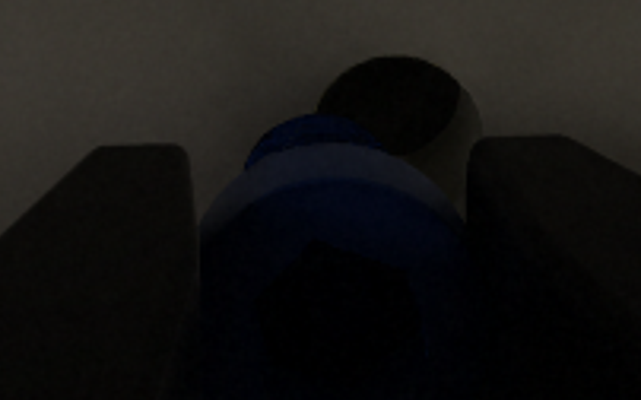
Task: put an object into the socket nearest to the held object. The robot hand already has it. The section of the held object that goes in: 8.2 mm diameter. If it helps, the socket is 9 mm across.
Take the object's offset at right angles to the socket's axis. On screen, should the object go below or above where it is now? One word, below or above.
above
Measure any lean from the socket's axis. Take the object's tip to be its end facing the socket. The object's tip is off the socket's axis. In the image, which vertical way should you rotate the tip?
Up
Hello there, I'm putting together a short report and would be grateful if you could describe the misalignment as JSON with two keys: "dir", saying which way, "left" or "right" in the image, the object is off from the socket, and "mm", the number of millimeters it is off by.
{"dir": "left", "mm": 4}
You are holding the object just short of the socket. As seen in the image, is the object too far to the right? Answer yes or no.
No
